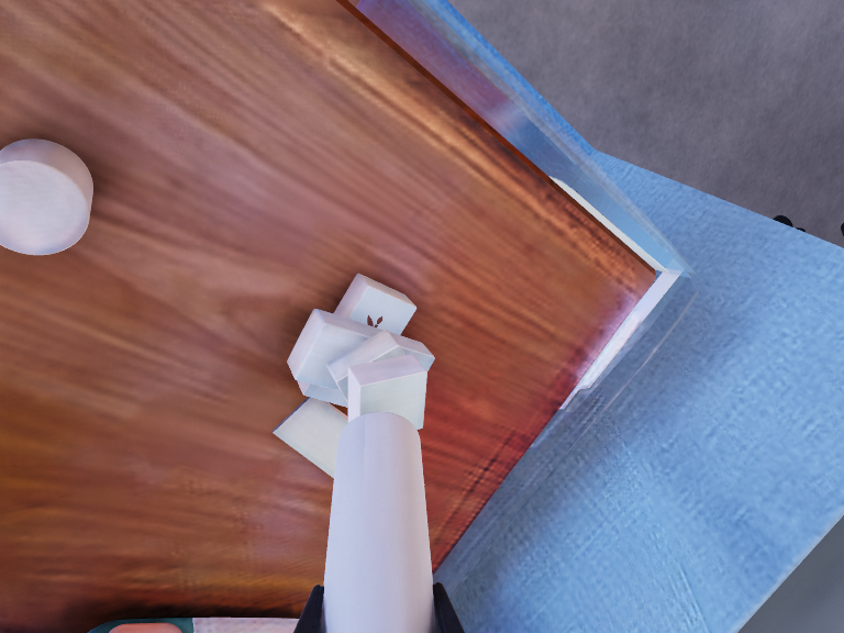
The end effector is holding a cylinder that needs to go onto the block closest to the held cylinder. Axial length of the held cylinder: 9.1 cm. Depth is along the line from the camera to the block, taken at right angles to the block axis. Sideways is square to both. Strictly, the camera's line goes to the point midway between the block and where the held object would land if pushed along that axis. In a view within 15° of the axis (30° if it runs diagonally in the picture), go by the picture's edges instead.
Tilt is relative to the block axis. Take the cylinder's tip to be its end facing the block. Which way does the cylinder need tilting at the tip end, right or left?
Left
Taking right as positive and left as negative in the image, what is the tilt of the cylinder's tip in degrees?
19°
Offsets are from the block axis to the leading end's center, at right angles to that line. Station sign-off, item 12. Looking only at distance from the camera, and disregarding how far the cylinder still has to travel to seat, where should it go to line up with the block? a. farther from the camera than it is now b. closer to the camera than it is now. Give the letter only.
a
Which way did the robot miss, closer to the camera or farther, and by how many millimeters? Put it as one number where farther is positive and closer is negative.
-8.3 mm
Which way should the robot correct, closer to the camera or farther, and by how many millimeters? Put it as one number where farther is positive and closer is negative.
+8.3 mm
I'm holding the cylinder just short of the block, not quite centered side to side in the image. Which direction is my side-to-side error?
Leftward.
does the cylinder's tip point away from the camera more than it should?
yes
